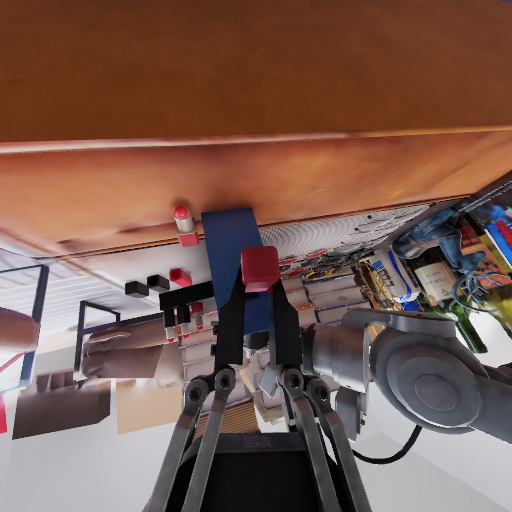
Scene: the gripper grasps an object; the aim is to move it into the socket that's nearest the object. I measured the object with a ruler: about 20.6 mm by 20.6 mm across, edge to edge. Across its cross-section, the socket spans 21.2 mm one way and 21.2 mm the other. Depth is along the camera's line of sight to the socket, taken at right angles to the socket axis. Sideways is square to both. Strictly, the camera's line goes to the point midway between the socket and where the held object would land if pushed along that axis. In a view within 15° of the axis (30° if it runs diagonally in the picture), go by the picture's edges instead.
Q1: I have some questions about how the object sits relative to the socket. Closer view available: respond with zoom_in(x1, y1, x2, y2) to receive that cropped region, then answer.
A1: zoom_in(210, 240, 310, 340)
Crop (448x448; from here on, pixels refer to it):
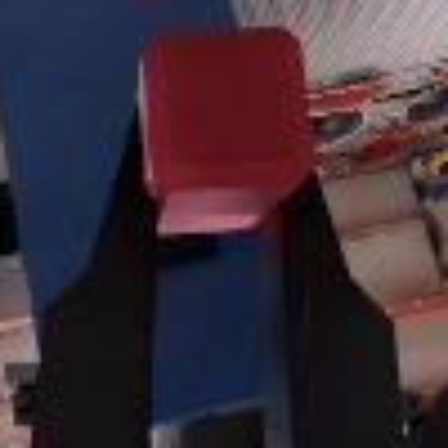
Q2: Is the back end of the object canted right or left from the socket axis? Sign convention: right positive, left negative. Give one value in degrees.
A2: 0
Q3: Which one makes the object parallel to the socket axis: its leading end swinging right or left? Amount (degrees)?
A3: 0 deg
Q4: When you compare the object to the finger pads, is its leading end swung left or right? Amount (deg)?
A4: 0 deg
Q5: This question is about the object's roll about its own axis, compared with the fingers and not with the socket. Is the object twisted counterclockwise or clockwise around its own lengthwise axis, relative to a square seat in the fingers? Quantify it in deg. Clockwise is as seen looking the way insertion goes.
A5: Counterclockwise, 7 deg
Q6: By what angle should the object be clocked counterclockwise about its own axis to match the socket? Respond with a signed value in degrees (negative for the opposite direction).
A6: 8
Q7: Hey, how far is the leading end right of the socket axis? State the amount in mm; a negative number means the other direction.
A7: 0.4
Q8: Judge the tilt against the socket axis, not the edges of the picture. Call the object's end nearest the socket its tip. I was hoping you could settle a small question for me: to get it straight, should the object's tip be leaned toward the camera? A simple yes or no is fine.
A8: Yes
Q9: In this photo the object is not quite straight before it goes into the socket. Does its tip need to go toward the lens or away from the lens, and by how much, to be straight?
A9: Toward the lens, 7°
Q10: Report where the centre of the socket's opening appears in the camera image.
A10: (174, 213)
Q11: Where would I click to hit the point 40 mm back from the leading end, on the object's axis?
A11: (224, 114)
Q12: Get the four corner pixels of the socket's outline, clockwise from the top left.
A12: (112, 174), (211, 155), (236, 252), (134, 275)
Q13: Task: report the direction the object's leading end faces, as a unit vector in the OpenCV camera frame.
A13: [-0.10, 0.30, 0.95]
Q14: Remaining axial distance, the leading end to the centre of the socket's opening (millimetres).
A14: Unclear from this far: about 12 to 31 mm. A closer look would help.
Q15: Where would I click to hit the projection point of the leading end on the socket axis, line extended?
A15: (194, 172)
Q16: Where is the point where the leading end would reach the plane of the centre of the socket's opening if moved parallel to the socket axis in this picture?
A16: (176, 213)
